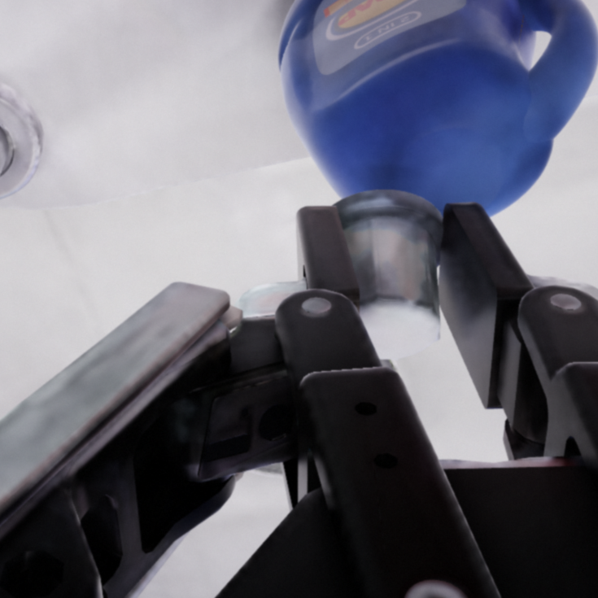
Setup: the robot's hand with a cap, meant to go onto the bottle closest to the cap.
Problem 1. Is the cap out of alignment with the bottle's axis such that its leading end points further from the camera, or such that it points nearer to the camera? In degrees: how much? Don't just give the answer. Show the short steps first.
Leading end at (379, 233)
20 mm back along its center line: (386, 314)
If it were straight, that would be at (392, 294)
The difference has a component of 20.4 px further from the camera
At about 4.32 px/mm, that's 20.4 / 4.32 = 4.7 mm
Its tail end leans asin(4.7 / 20) = 14° that way, so its leading end points nearer to the camera
=> nearer, 14°
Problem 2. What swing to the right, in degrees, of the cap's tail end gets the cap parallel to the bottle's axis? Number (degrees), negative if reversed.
7
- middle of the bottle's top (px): (451, 177)
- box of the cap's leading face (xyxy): [313, 187, 446, 274]
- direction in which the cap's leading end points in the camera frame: [0.04, -0.74, 0.67]
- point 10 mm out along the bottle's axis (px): (461, 202)
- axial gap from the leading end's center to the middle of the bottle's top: 12.9 mm
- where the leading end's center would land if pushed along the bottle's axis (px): (371, 199)
